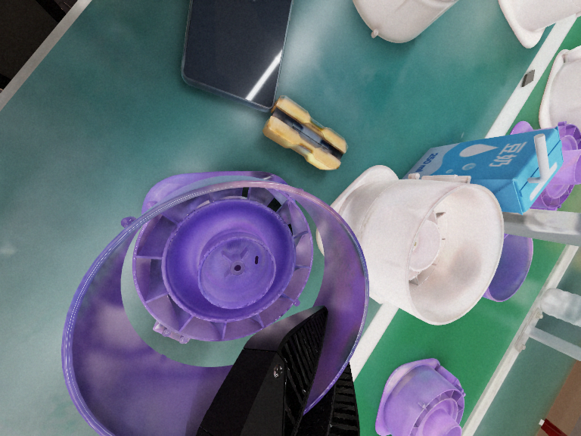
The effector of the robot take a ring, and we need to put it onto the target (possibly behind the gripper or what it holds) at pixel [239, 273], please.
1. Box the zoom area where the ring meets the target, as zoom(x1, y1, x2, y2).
zoom(60, 110, 370, 420)
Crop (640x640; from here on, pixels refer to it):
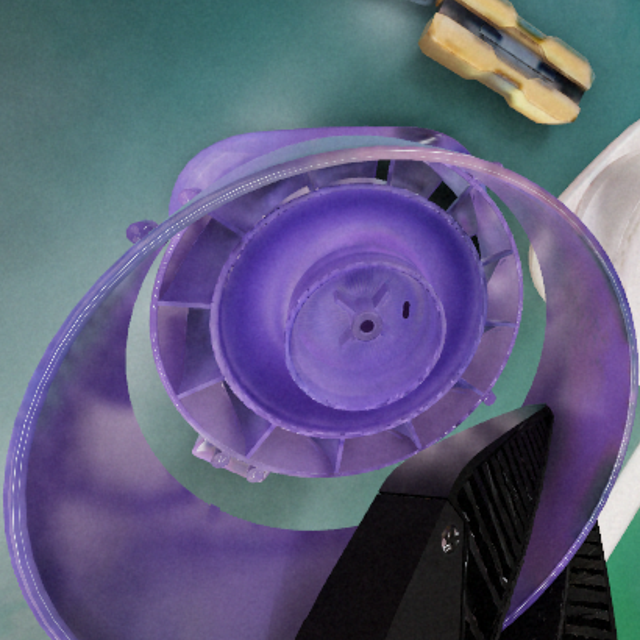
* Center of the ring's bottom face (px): [373, 344]
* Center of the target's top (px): [370, 338]
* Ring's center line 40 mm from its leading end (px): [397, 421]
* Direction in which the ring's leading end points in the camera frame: [-0.37, -0.14, 0.92]
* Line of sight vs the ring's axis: 26°
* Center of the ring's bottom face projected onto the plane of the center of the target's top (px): [371, 340]
